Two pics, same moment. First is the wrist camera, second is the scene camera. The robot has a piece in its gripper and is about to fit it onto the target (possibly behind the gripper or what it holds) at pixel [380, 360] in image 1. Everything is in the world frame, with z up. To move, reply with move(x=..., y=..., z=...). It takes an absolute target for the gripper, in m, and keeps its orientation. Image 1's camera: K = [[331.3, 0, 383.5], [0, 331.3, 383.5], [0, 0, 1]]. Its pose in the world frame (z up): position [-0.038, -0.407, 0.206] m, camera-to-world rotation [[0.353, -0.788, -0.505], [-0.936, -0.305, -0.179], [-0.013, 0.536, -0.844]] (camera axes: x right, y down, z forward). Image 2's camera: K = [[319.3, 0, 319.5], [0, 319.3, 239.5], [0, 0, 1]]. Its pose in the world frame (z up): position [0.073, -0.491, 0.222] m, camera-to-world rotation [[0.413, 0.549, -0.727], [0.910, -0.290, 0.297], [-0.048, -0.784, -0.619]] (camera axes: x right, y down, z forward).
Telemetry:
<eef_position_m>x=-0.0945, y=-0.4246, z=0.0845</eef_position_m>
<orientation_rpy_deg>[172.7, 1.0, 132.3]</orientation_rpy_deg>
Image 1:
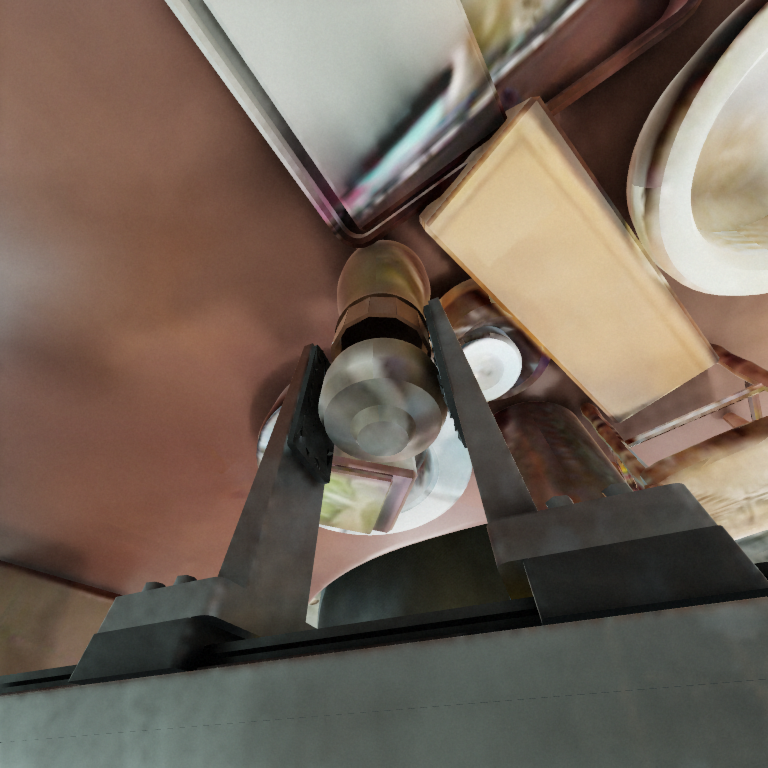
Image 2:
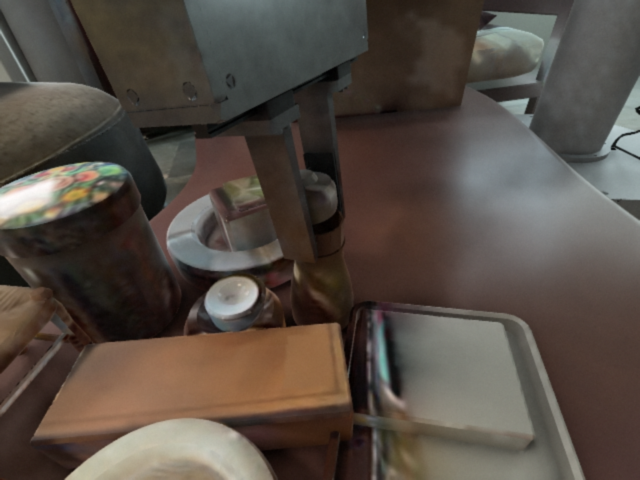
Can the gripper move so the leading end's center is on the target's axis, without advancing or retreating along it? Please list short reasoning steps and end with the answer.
Now at x=-0.0945, y=-0.4246, z=0.0845
Move by x=0.0074, y=0.0037, z=0.0000
x: -0.0945 + 0.0074 = -0.0871
y: -0.4246 + 0.0037 = -0.4209
z: 0.0845 + 0.0000 = 0.0845
So: move(x=-0.0871, y=-0.4209, z=0.0845)
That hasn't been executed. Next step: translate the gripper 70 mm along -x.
move(x=-0.1645, y=-0.4246, z=0.0845)
